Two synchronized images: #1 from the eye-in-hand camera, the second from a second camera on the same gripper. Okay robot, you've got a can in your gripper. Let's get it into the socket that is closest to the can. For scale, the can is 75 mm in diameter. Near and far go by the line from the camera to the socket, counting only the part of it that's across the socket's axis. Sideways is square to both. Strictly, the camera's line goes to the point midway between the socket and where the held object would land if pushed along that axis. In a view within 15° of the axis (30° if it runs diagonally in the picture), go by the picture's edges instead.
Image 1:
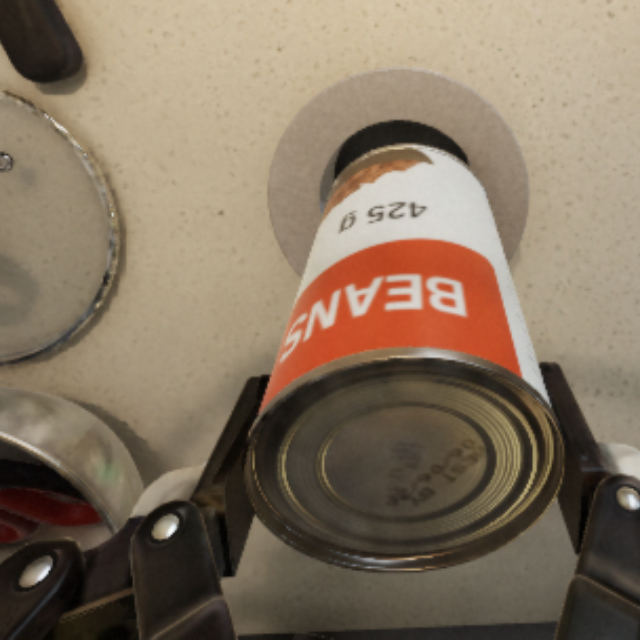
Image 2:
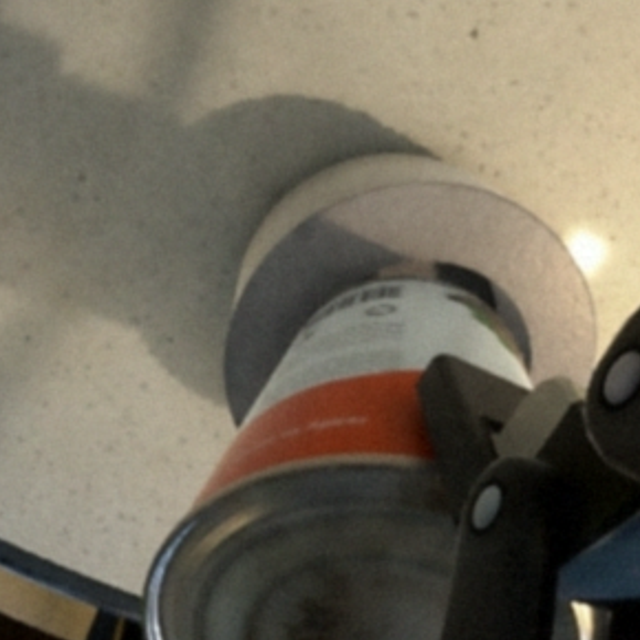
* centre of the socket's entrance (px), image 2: (419, 374)
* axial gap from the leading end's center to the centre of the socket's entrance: 1.25 cm

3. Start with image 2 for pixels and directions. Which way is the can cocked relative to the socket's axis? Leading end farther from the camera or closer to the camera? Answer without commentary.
farther

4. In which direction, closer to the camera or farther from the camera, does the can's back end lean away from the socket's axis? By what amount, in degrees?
10° closer
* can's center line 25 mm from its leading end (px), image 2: (400, 432)

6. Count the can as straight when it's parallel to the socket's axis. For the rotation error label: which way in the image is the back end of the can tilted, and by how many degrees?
Left, 9°

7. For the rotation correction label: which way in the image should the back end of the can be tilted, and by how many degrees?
Right, 9°
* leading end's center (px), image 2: (404, 396)
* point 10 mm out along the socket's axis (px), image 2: (426, 389)
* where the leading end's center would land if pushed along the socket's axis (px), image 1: (408, 211)
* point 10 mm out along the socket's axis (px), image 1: (399, 205)
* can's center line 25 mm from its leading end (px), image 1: (408, 253)

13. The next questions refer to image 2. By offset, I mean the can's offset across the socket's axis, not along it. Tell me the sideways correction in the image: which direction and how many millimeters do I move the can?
Right, 7.1 mm

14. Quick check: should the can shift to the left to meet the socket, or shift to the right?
It should shift to the right.
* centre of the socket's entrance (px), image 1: (399, 199)
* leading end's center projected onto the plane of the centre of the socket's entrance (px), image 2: (397, 378)
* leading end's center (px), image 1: (408, 220)
